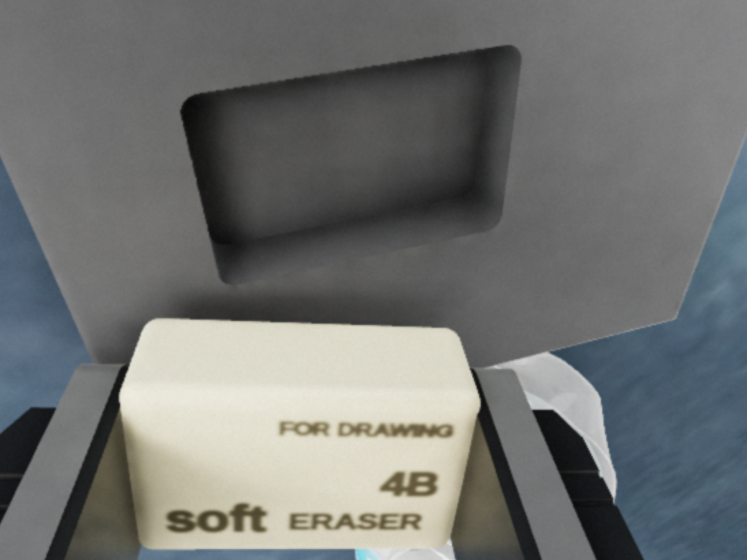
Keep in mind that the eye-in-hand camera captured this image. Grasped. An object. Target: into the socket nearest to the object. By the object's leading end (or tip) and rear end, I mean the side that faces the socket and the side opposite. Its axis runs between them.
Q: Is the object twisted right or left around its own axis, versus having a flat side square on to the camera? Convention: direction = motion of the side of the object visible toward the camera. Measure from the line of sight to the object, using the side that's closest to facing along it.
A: Right
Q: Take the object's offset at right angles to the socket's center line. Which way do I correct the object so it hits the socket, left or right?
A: right
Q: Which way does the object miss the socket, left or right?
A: left
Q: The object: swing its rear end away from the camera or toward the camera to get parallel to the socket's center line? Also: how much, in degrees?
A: Away, 13°
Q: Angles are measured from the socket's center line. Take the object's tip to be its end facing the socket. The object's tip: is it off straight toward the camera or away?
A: Away, by 13°.
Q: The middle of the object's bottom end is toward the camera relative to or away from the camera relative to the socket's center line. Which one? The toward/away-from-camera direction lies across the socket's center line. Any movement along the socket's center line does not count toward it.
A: Away
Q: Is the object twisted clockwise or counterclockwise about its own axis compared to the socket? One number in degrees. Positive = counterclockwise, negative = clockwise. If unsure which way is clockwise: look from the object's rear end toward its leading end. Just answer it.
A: -9
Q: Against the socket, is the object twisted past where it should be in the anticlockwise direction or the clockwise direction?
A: clockwise
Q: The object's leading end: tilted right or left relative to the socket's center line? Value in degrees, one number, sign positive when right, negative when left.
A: 9
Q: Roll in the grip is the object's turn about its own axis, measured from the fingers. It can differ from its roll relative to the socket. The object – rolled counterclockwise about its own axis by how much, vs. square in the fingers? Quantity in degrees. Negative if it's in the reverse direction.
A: -1
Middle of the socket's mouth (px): [363, 172]
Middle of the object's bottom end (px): [301, 396]
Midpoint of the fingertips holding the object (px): [300, 449]
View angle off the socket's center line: 35°
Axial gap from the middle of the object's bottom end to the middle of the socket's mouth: 12.4 mm
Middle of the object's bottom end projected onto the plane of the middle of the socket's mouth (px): [283, 336]
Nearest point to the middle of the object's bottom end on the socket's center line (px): [394, 226]
